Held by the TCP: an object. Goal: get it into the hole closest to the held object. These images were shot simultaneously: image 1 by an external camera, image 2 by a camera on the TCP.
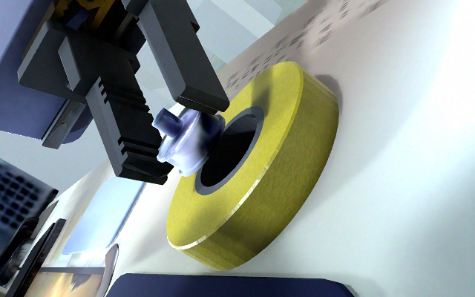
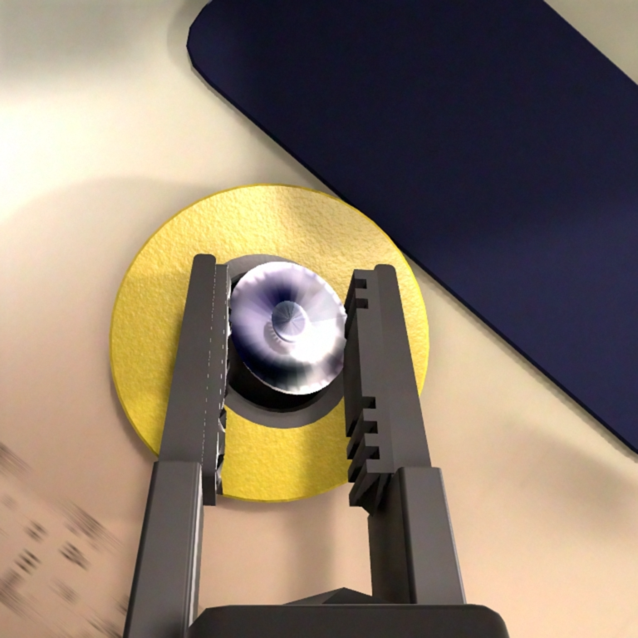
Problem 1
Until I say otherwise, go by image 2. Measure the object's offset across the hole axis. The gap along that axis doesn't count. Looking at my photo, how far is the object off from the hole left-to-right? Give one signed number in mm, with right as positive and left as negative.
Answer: +2.9 mm

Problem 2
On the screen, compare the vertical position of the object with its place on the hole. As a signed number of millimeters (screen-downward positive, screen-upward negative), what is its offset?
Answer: -1.4 mm
